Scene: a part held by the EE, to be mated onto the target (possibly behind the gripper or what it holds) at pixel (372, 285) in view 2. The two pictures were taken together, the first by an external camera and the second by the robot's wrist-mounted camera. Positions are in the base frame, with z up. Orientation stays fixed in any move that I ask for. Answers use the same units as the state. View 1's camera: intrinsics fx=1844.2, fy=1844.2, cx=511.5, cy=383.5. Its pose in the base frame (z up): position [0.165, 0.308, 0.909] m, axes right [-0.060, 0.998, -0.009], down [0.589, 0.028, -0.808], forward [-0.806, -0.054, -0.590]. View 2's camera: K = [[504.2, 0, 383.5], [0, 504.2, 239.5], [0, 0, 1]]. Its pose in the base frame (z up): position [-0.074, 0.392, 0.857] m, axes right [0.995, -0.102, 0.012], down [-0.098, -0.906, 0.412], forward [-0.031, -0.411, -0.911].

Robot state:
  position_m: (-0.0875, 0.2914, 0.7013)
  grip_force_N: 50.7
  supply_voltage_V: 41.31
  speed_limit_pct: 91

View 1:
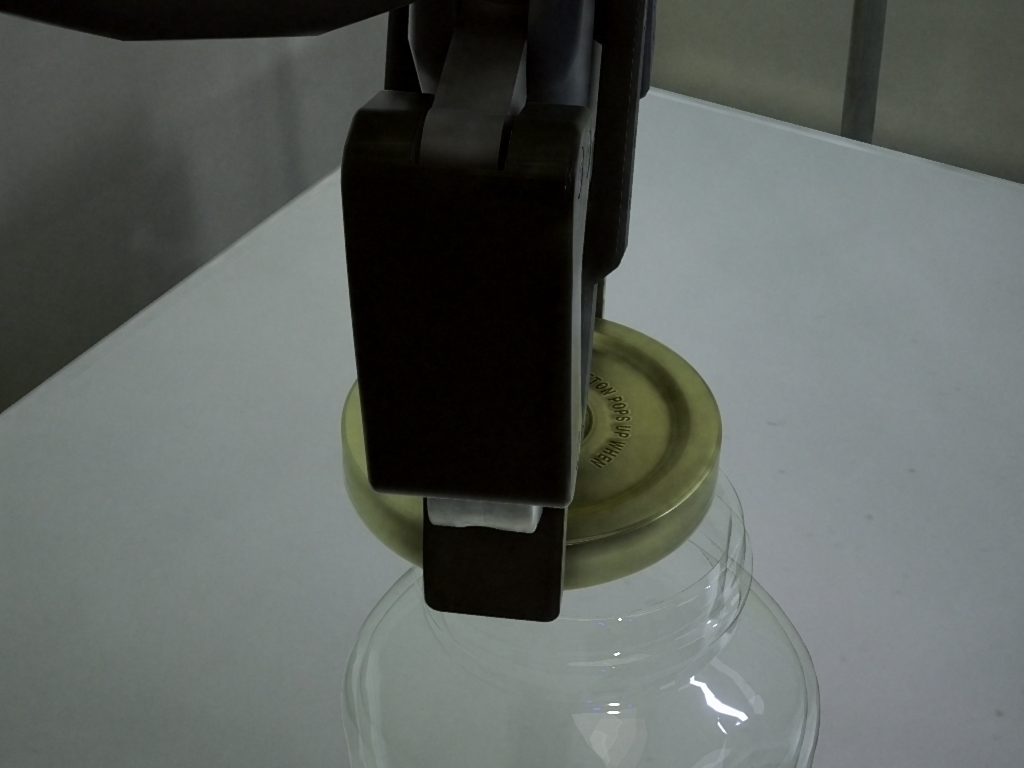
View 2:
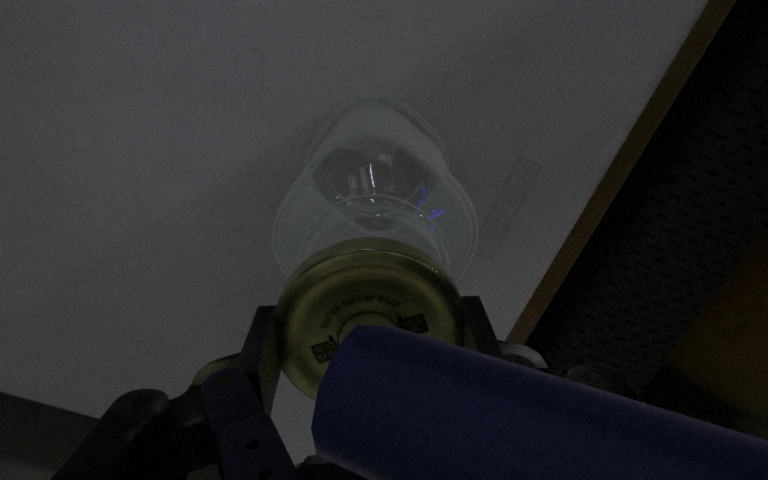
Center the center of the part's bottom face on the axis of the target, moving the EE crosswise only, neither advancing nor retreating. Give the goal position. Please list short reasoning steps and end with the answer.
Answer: Now at (-0.0875, 0.2914, 0.7013)
Move by (0.0018, 0.0093, 0.0000)
x: -0.0875 + 0.0018 = -0.0857
y: 0.2914 + 0.0093 = 0.3007
z: 0.7013 + 0.0000 = 0.7013
=> (-0.0857, 0.3007, 0.7013)

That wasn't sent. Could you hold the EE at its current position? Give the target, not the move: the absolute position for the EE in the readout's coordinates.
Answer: (-0.0875, 0.2914, 0.7013)
